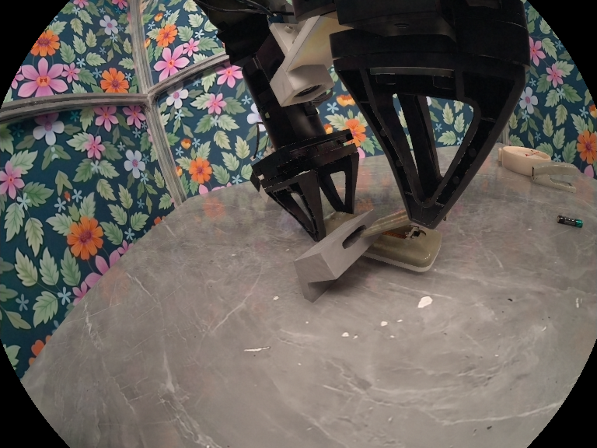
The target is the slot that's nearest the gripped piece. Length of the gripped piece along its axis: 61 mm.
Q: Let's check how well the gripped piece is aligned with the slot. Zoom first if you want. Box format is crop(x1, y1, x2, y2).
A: crop(300, 160, 430, 290)
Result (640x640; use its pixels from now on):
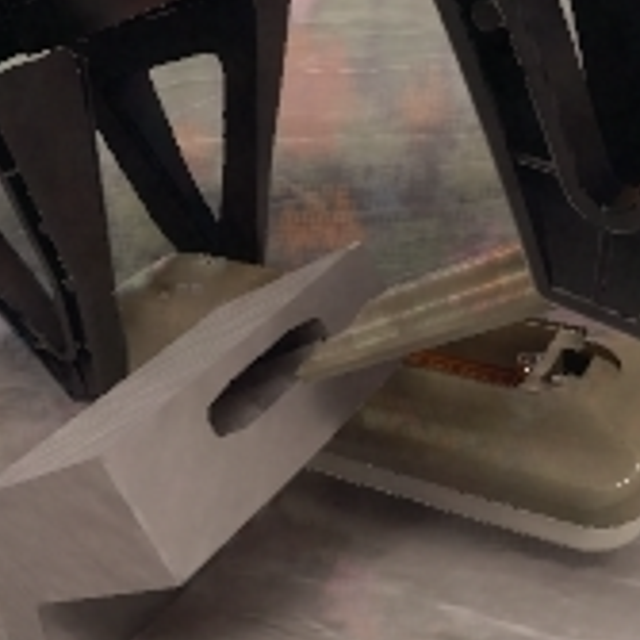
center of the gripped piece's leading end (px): (340, 337)
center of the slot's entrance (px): (272, 374)
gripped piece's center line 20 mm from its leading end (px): (445, 302)
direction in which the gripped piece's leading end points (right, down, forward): [-0.41, 0.23, 0.88]
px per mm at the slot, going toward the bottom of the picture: 7.4
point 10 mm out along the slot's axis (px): (323, 355)
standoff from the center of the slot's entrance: 5 mm
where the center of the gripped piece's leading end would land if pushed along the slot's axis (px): (318, 345)
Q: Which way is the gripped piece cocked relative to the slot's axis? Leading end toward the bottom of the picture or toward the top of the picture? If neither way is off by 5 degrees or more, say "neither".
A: neither
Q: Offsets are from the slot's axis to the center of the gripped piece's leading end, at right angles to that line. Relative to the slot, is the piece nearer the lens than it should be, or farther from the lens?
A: Farther
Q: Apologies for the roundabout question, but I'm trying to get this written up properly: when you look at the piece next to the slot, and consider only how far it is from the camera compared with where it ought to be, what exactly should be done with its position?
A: Move it closer to the camera
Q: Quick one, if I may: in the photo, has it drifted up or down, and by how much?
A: Up, 1 mm
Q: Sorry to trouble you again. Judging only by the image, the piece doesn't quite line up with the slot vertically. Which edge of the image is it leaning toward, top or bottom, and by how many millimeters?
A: Top, 1 mm
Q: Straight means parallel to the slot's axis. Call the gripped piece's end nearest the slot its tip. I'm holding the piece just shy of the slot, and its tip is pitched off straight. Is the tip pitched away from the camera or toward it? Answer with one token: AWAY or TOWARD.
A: AWAY
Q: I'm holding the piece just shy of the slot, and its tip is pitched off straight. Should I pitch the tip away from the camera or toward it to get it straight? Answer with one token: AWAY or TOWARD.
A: TOWARD
